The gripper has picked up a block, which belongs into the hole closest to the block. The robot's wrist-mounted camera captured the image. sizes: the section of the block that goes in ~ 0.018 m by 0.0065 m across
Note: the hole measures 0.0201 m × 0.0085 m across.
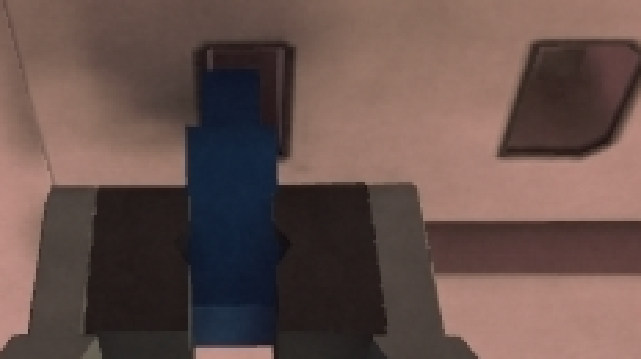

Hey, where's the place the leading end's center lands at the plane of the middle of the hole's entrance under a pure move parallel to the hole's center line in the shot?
(231,115)
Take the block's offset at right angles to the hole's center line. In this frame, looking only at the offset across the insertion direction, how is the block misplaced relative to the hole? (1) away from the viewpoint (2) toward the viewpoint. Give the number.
1
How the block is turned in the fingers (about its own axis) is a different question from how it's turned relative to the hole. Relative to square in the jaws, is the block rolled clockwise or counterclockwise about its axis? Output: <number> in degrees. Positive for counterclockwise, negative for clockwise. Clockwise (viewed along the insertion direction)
1.3
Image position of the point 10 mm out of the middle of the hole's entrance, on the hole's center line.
(247,179)
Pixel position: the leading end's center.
(231,117)
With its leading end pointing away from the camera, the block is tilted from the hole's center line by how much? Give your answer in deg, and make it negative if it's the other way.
-0.5
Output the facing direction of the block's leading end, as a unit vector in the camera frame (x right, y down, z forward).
[0.02, -0.74, 0.67]
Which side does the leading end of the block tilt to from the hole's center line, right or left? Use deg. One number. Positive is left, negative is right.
0.6
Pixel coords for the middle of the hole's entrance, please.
(246,106)
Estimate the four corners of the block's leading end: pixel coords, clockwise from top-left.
(200,70), (258,68), (259,159), (208,160)
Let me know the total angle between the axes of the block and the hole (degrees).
0.8
